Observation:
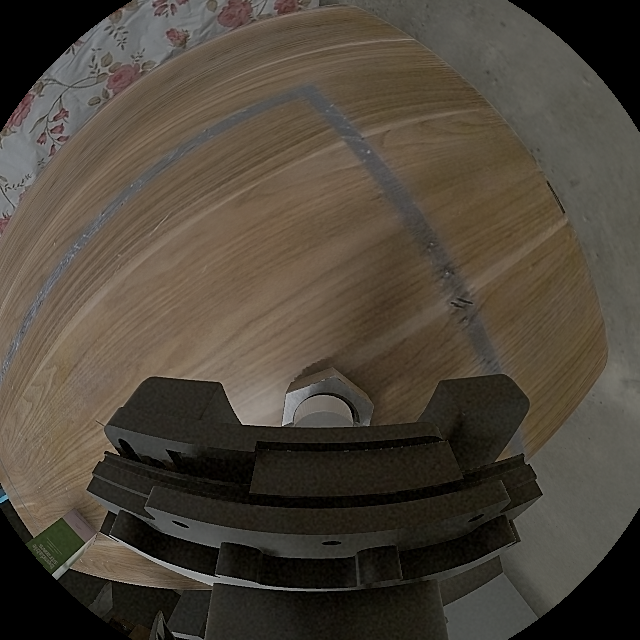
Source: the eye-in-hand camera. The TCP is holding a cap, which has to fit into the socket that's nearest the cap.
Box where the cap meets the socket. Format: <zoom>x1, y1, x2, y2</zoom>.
<zoom>230, 350, 370, 490</zoom>
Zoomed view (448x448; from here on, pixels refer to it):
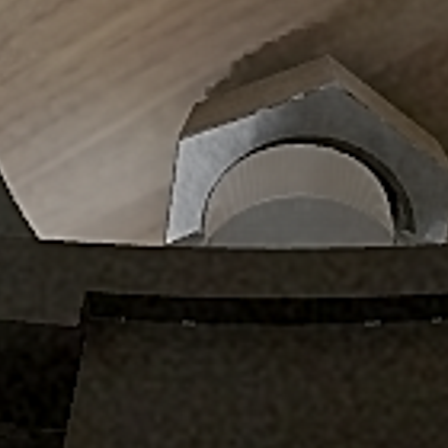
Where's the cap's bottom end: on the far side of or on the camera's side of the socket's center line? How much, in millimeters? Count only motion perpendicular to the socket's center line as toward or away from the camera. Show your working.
Leading end at [298, 222], socket at [307, 237]
Gap along the axis ≈ 5.5 mm
Pushed straight in, it lands at [297, 212]
Its miss has a component of 25.1 px towards the camera
Scale that way ≈ 4.31 px/mm
Offset = 25.1 / 4.31 = 5.8 mm
Answer: Camera's side, 5.8 mm
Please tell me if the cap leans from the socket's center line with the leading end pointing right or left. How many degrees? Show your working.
Leading end at [298, 222]
10 mm back along its center line: [299, 250]
If it were straight, that would be at [298, 240]
The difference has a component of 0.1 px right
At about 5.23 px/mm, that's 0.1 / 5.23 = 0.0 mm
Its back end leans asin(0.0 / 10) = 0° that way
Answer: 0°
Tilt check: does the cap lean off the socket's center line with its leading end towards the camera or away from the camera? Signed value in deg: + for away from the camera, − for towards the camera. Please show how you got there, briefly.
Leading end at [298, 222]
10 mm back along its center line: [299, 250]
If it were straight, that would be at [298, 240]
The difference has a component of 10.5 px away from the camera
At about 4.66 px/mm, that's 10.5 / 4.66 = 2.3 mm
Its back end leans asin(2.3 / 10) = 13° that way, so its leading end points towards the camera
Answer: -13
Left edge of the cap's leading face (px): [206, 224]
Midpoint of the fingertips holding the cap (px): [293, 250]
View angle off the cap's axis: 35°
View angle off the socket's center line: 23°
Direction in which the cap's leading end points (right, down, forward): [-0.01, -0.22, 0.98]
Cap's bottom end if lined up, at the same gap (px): [308, 247]
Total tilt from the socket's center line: 13°
